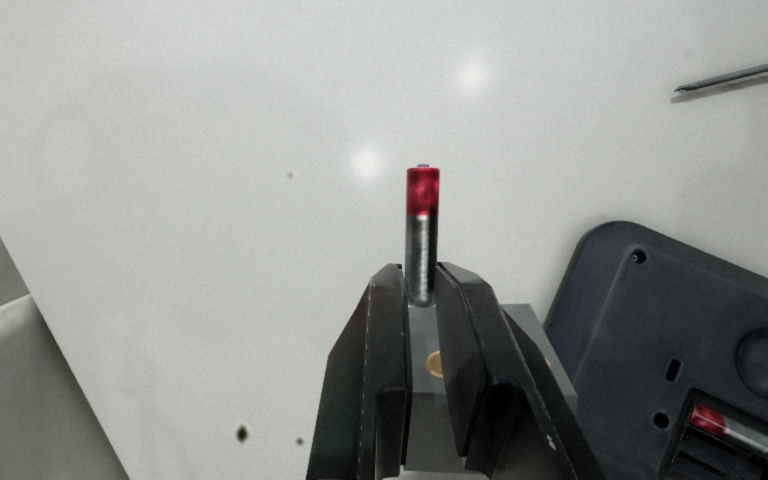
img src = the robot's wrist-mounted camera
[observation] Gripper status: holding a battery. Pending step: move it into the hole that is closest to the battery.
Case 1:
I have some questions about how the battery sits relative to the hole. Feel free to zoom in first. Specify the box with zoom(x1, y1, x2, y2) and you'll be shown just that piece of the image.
zoom(250, 160, 500, 410)
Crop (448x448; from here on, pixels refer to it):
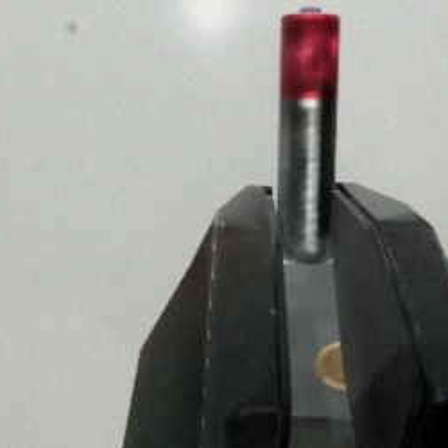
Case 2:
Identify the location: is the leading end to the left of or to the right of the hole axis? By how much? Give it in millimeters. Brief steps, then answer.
Leading end at (304, 258), hole at (349, 364)
Gap along the axis ≈ 25.0 mm
Pushed straight in, it lands at (314, 369)
Its miss has a component of 35.7 px to the left
Scale that way ≈ 5.16 px/mm
Offset = 35.7 / 5.16 = 6.9 mm
Final answer: 6.9 mm left
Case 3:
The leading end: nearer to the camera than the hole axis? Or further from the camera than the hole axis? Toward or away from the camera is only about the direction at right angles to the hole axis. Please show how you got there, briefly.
Leading end at (304, 258), hole at (349, 364)
Gap along the axis ≈ 25.0 mm
Pushed straight in, it lands at (314, 369)
Its miss has a component of 3.8 px nearer to the camera
Scale that way ≈ 3.58 px/mm
Offset = 3.8 / 3.58 = 1.1 mm
Final answer: Nearer
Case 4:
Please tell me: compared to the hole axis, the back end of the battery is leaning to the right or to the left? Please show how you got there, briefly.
Leading end at (304, 258)
30 mm back along its center line: (308, 92)
If it were straight, that would be at (289, 99)
The difference has a component of 18.6 px to the right
At about 5.92 px/mm, that's 18.6 / 5.92 = 3.1 mm
Its back end leans asin(3.1 / 30) = 6° that way, so its leading end points to the left
Final answer: Right
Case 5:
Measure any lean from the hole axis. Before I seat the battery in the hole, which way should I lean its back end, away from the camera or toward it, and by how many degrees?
Toward the camera, by 14 degrees.
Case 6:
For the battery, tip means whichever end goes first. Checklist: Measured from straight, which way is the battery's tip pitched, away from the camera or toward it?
The tip is pitched 14° toward the camera.
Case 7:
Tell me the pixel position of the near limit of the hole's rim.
(352, 385)
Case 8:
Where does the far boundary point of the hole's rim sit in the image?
(347, 344)
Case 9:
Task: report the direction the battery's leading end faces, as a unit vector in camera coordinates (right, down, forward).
[-0.01, 0.99, 0.12]
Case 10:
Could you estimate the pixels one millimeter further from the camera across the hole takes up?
3.6
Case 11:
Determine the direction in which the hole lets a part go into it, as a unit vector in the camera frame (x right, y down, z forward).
[0.12, 0.93, 0.34]
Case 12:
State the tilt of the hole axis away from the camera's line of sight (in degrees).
49
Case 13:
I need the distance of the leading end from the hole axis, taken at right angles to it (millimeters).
7.0
